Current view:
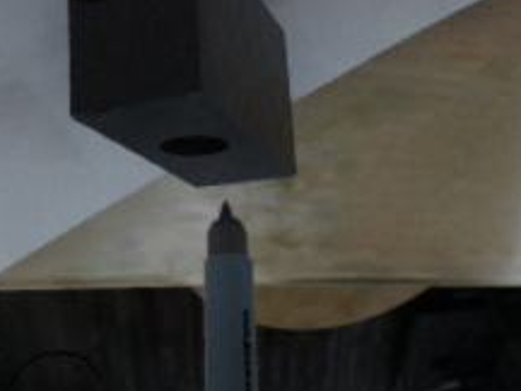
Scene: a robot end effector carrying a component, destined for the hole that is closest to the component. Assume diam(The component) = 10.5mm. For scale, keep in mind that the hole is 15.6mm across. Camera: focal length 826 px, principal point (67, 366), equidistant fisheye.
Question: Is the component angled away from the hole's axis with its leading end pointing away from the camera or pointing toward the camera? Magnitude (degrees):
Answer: Away, 15°
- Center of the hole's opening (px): (194, 146)
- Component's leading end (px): (225, 201)
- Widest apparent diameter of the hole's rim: 69 px
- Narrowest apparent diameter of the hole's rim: 20 px
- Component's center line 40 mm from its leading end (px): (231, 378)
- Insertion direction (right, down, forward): [-0.02, -1.00, 0.03]
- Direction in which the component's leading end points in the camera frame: [0.04, -0.96, 0.29]
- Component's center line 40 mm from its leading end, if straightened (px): (231, 386)
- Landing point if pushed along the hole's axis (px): (222, 142)
